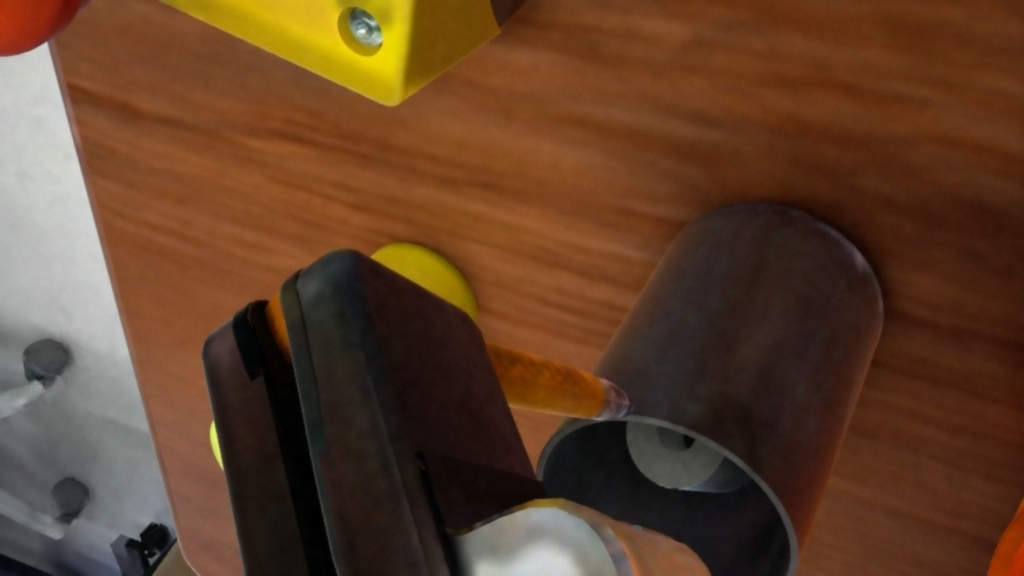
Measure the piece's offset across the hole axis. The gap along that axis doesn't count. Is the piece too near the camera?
Yes
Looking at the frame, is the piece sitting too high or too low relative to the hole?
Too high
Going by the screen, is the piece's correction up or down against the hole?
The correction is down on the screen.
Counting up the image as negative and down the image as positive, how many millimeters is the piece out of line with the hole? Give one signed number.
-2.3 mm
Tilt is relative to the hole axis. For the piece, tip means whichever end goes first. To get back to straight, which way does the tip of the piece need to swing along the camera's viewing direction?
Toward the camera
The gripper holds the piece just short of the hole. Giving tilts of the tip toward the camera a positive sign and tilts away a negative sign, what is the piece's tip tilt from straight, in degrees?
-4°
